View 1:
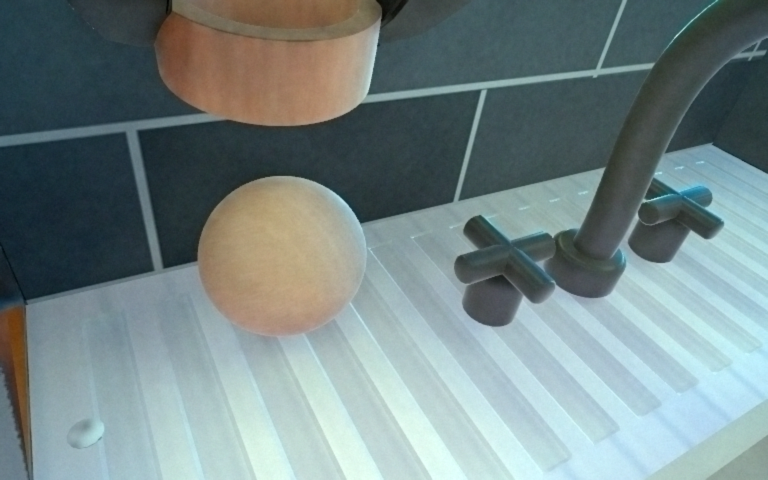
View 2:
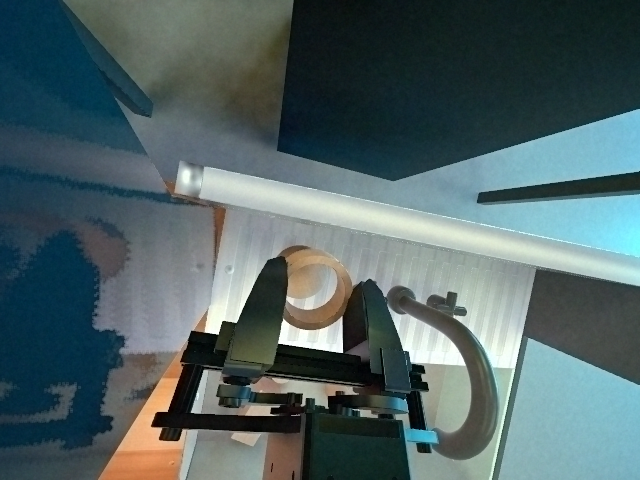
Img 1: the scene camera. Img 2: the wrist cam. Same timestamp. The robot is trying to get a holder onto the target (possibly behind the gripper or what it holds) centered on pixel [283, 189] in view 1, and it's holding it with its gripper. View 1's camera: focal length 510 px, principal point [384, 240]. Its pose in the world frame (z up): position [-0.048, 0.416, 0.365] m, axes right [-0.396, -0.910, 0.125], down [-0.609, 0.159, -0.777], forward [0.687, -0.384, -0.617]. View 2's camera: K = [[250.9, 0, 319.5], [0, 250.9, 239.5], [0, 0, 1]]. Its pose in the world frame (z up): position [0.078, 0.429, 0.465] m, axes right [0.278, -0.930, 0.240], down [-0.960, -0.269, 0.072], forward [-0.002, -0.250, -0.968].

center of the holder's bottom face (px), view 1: [268, 68]
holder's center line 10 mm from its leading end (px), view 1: [269, 18]
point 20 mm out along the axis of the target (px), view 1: [283, 109]
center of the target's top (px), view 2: [304, 276]
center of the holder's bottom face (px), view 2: [310, 283]
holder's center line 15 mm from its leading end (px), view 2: [314, 293]
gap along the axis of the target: 28.1 mm
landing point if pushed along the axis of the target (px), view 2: [301, 273]
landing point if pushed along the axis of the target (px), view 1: [270, 186]

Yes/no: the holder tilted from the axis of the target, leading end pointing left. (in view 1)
yes

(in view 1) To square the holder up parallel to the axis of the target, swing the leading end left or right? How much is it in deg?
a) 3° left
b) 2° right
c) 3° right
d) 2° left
b

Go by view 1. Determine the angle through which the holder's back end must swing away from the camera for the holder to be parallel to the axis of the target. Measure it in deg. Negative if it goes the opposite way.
7

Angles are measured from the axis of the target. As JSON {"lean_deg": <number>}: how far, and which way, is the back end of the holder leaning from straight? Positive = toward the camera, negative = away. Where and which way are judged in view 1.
{"lean_deg": 7}
